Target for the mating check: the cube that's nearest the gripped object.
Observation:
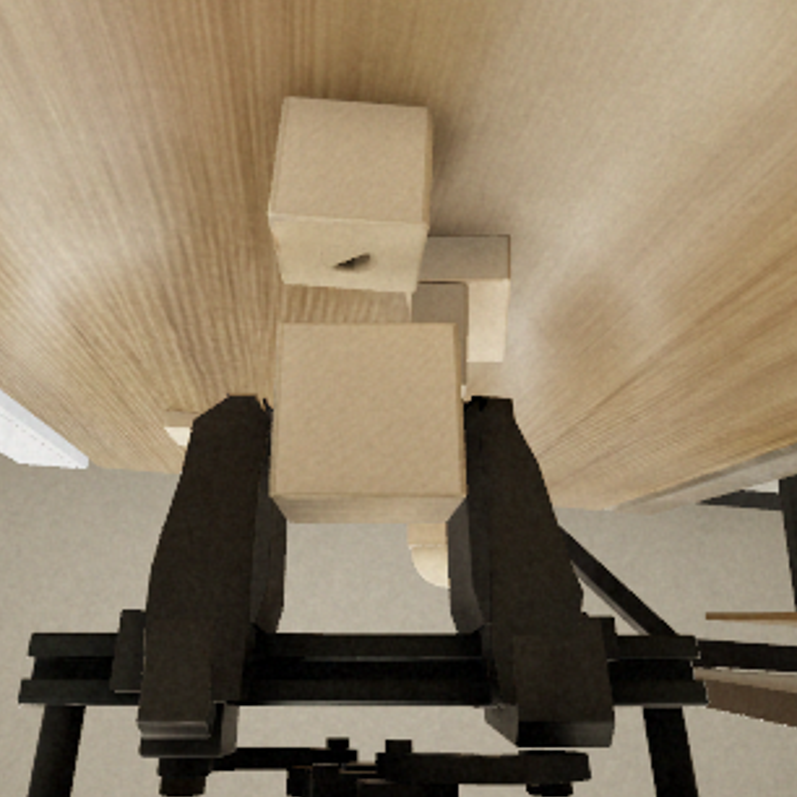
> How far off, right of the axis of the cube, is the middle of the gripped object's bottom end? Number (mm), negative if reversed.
+5.6
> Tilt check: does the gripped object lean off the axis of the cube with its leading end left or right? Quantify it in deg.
Left, 4°
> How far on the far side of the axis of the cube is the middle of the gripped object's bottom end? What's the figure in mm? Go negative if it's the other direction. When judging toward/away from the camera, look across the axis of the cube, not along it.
-7.8
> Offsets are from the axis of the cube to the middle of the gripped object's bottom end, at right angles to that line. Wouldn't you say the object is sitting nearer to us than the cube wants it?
Yes
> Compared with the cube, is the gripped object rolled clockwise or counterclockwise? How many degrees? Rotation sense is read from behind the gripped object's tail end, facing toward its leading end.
Counterclockwise, 1°
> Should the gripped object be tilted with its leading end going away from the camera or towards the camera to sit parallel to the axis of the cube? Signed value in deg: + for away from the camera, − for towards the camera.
-1
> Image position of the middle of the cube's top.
x=348, y=260
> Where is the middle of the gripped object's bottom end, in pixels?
x=368, y=353
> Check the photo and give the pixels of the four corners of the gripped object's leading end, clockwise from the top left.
x=277, y=320, x=461, y=320, x=442, y=379, x=294, y=379
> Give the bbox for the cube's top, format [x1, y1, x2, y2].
[266, 216, 430, 295]
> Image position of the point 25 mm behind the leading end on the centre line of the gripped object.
x=369, y=485
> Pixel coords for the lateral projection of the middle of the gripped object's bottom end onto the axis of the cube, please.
x=339, y=365
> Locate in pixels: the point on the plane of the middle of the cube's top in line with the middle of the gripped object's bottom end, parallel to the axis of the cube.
x=376, y=243
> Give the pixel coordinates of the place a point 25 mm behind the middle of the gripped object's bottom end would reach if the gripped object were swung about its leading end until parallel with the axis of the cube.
x=359, y=485
